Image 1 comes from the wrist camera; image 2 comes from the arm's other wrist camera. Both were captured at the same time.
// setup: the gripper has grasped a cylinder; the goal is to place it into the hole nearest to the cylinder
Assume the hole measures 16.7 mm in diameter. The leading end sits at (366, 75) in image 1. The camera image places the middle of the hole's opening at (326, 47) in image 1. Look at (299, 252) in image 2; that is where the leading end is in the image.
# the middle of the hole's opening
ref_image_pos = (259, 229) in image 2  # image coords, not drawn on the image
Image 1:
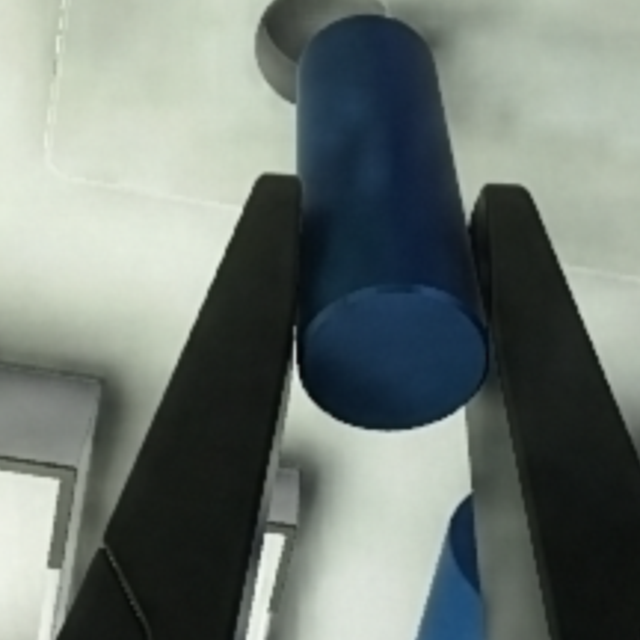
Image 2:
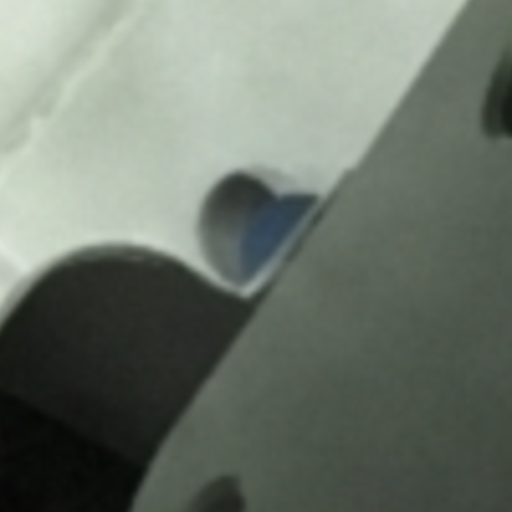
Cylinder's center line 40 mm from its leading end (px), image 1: (387, 294)
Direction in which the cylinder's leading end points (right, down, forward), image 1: [-0.05, -0.52, 0.85]
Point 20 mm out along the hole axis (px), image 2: (309, 227)
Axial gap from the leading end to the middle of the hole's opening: 6 mm
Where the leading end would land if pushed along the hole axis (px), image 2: (285, 252)
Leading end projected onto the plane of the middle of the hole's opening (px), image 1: (365, 57)
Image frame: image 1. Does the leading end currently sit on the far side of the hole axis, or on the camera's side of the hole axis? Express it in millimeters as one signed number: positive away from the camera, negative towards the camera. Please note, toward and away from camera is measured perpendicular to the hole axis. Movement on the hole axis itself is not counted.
+1
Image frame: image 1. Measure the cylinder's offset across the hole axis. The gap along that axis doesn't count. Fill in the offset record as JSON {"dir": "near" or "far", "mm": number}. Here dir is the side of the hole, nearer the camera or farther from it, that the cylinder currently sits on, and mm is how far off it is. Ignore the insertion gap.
{"dir": "far", "mm": 1}
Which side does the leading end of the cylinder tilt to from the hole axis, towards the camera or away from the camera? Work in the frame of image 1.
Towards
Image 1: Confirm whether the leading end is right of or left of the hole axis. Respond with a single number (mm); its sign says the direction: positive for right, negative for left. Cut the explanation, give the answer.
+5
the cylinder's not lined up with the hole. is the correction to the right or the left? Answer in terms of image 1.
to the left
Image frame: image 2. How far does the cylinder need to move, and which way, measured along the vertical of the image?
3 mm toward the top
